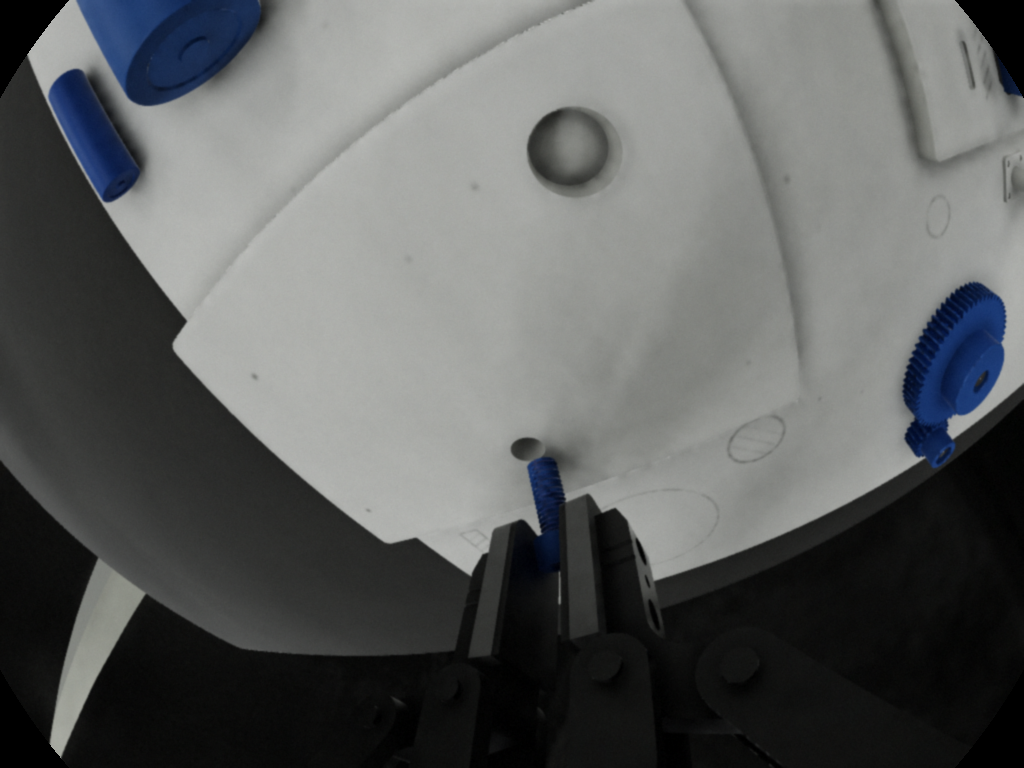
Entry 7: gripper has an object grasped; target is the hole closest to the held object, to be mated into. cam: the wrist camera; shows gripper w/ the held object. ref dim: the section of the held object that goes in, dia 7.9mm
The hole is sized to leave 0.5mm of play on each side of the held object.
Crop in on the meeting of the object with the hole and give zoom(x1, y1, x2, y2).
zoom(470, 410, 620, 560)
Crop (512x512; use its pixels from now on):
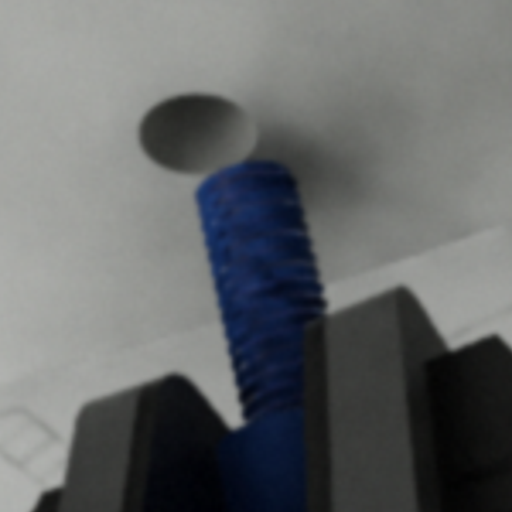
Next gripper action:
Swing the object's rear end 11° left and 15° toward the camera, pivoting on its leading end. Shift the object 4 mm left and 2 mm toward the camera. Then guide it straight in.
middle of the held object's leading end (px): (245, 185)
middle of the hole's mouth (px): (197, 136)
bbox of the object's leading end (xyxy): [195, 160, 295, 209]
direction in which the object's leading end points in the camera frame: [-0.16, -0.77, 0.61]
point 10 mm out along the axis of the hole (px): (195, 235)
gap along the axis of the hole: 3 mm
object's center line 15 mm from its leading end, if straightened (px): (247, 344)
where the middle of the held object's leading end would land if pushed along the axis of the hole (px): (244, 152)
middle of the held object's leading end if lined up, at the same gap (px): (197, 169)
